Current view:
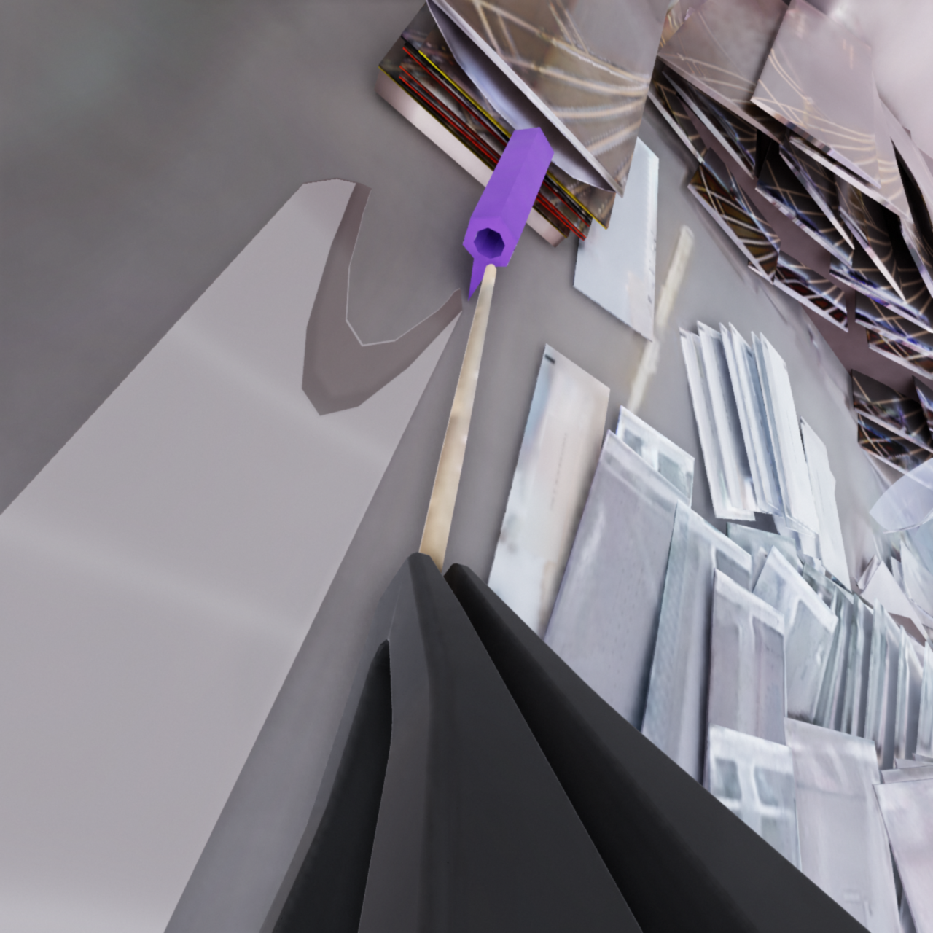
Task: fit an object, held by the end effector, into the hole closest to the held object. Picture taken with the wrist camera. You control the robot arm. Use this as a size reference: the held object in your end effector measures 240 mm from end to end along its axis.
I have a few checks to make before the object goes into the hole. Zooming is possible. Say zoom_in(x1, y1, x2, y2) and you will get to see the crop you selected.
zoom_in(400, 200, 560, 360)
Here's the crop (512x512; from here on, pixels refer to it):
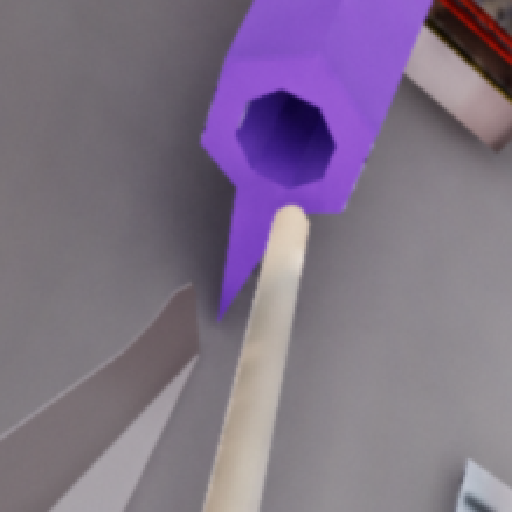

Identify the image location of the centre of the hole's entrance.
(285, 141)

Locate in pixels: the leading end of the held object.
(292, 215)

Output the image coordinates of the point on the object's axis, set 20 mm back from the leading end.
(257, 385)

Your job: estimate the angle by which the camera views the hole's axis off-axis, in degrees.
38

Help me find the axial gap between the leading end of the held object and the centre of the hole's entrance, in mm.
2.7

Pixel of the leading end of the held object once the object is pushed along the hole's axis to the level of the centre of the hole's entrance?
(301, 194)

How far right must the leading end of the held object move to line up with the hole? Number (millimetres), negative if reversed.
-3.1

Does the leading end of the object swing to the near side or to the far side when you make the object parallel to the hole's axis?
near side

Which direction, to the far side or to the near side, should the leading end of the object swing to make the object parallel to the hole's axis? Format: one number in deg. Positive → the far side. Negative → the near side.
-3

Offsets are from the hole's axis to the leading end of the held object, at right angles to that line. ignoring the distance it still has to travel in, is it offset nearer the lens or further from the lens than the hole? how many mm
further from the lens, 3.9 mm

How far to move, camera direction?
3.9 mm toward the camera.

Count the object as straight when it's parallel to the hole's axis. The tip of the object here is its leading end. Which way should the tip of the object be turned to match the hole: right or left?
Right

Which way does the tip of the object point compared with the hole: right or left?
Left
